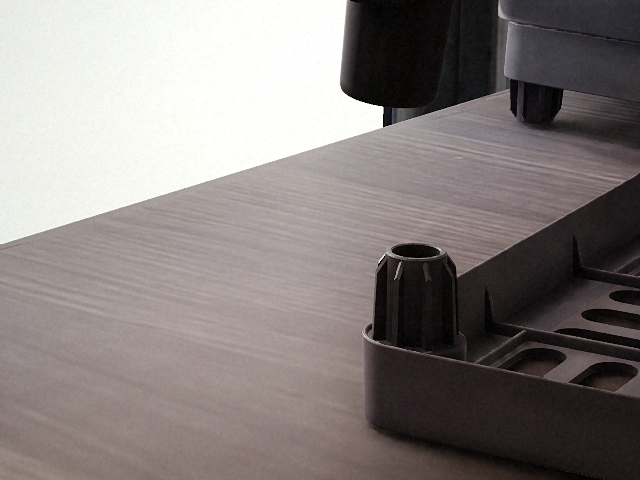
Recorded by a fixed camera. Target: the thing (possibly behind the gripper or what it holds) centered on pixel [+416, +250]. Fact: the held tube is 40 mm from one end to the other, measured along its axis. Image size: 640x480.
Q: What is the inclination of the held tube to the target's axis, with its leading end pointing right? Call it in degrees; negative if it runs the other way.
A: -6
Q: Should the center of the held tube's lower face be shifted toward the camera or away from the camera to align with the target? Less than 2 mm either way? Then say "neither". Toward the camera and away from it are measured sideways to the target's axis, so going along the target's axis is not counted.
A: toward
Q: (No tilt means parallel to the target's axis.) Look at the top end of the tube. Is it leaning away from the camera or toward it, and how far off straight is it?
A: Toward the camera, 3 degrees
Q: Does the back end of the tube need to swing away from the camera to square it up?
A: Yes
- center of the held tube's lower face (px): (387, 95)
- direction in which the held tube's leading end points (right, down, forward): [-0.11, 0.94, 0.33]
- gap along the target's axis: 35.7 mm
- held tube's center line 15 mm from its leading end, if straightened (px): (389, 30)
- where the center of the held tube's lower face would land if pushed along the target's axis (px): (383, 244)
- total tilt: 6°
